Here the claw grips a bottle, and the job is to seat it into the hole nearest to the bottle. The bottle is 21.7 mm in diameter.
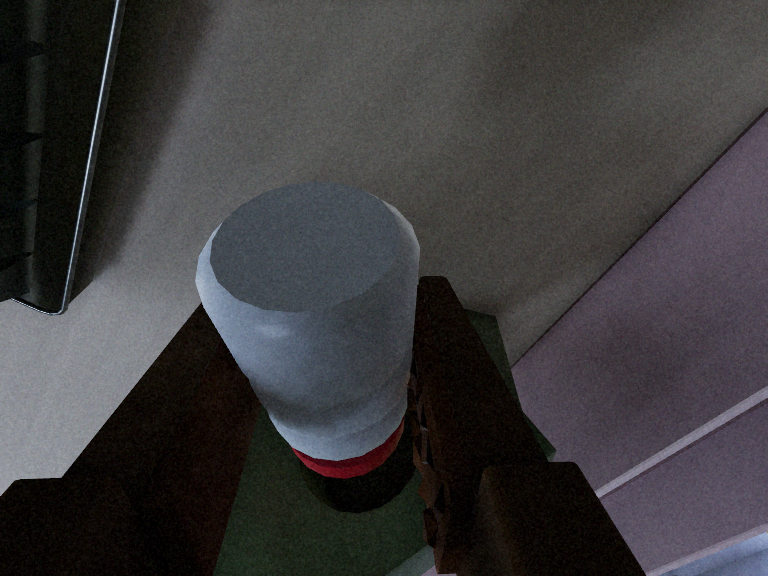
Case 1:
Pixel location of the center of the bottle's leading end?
[346, 417]

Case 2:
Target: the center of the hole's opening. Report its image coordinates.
[358, 440]

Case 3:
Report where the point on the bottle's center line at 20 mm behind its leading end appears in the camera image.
[334, 362]

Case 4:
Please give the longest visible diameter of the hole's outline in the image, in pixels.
134 px

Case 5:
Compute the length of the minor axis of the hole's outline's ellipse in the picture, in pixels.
118 px

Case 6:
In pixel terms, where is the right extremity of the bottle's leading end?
[404, 417]

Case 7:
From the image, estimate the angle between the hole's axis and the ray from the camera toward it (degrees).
23°

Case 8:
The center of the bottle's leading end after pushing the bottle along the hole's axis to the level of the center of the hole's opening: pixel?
[354, 426]

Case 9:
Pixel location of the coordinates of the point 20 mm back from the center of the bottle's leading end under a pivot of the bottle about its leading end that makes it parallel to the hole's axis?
[306, 367]

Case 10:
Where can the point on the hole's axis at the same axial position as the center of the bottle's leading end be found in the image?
[351, 432]

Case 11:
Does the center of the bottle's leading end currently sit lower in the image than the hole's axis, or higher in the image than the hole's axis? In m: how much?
higher, 0.0027 m

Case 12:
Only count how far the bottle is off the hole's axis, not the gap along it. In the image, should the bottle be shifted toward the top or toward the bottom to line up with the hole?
Toward the bottom

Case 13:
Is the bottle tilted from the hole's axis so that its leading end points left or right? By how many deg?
left, 12°

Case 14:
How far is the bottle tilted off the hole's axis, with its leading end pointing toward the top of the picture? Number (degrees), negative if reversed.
-2

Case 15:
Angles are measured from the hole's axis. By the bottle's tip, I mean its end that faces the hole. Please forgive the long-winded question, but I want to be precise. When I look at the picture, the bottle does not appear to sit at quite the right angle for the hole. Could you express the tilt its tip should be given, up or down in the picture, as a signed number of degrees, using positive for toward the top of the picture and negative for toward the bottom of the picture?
+2°
